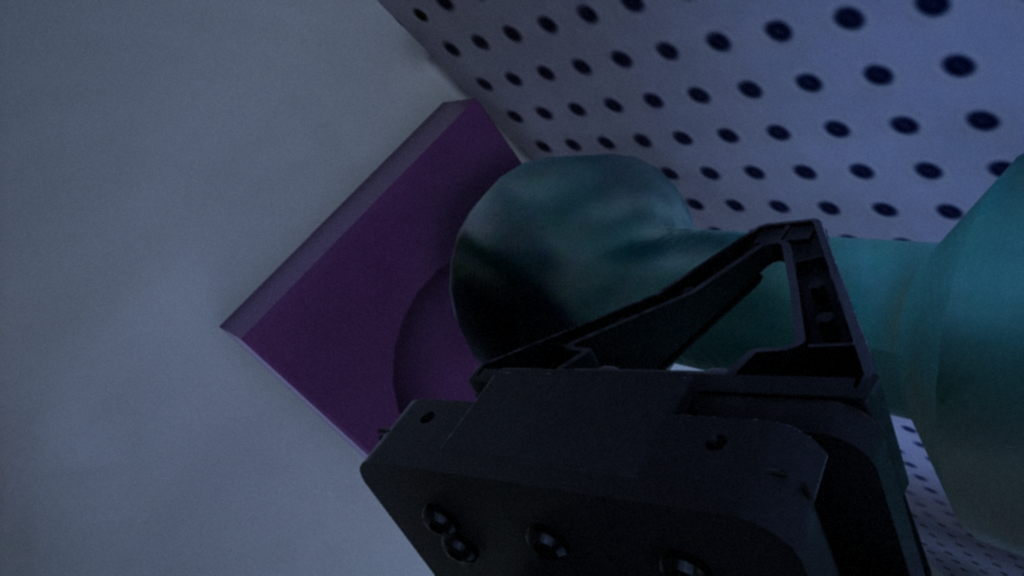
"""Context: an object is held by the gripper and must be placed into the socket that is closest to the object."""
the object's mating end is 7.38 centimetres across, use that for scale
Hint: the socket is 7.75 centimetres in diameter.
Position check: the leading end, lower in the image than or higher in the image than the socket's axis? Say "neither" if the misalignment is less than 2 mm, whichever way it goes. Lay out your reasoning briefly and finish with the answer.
Leading end at (530, 273), socket at (493, 357)
Gap along the axis ≈ 12.1 mm
Pushed straight in, it lands at (509, 269)
Its miss has a component of 88.4 px up in the image
Scale that way ≈ 2.89 px/mm
Offset = 88.4 / 2.89 = 30.6 mm
So: Higher

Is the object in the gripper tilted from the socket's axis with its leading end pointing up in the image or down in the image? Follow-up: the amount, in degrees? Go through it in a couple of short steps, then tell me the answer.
Leading end at (530, 273)
50 mm back along its center line: (641, 289)
If it were straight, that would be at (639, 293)
The difference has a component of 3.8 px up in the image
At about 3.56 px/mm, that's 3.8 / 3.56 = 1.1 mm
Its rear end leans asin(1.1 / 50) = 1° that way, so its leading end points down in the image
So: 1° down

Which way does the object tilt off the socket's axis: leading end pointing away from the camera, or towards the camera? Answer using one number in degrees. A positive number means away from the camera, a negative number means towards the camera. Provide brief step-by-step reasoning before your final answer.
If it were straight, the object would be seen about 38° from end-on
It's seen about 39° from end-on
Its rear end leans 39 - 38 = 1° away from the camera, so its leading end points towards the camera
So: -1

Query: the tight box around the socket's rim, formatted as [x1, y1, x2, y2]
[392, 245, 578, 467]

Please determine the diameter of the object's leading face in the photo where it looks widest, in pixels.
197

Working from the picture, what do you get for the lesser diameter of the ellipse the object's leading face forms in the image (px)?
153

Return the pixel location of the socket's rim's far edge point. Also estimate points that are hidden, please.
(574, 374)

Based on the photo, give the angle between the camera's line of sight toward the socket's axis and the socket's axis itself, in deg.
37

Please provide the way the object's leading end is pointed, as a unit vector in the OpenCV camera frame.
[-0.60, -0.11, 0.79]
